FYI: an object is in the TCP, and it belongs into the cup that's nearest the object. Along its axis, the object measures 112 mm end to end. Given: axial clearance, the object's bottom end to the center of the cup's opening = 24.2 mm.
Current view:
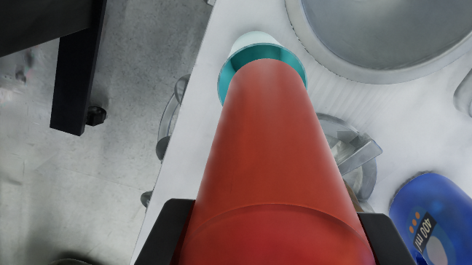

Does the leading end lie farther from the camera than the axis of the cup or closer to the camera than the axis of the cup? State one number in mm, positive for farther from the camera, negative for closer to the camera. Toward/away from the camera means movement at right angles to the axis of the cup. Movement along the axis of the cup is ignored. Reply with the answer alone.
-6.1

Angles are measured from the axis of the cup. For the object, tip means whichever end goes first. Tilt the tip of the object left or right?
Left

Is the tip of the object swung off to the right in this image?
Yes.
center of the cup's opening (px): (262, 88)
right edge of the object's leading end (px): (303, 87)
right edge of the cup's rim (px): (305, 78)
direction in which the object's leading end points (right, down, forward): [0.06, -0.44, 0.90]
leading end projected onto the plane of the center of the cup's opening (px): (262, 77)
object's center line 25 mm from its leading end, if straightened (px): (272, 119)
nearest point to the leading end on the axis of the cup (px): (266, 106)
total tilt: 4°
